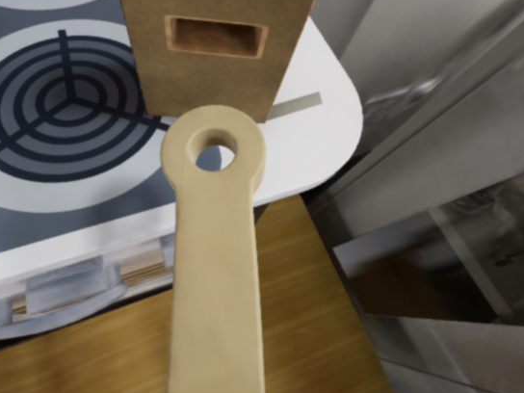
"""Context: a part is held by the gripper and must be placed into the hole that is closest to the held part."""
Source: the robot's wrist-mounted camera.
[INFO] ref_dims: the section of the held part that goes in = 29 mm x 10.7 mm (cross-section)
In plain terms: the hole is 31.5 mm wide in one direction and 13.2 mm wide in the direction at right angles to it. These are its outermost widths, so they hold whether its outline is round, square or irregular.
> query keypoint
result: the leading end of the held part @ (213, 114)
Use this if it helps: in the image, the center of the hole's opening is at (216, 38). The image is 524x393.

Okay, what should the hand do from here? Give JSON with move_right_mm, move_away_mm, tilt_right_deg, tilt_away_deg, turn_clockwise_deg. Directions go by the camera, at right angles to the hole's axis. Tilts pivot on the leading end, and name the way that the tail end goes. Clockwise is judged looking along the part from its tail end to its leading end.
{"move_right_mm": 0.3, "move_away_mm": 0.1, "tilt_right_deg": -2, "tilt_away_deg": 0, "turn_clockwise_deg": 10}
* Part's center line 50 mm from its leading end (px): (214, 291)
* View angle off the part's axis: 53.5°
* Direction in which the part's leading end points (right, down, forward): [-0.04, -0.91, 0.41]
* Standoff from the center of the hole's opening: 32.9 mm
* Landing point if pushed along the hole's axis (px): (215, 38)
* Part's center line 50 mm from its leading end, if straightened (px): (208, 291)
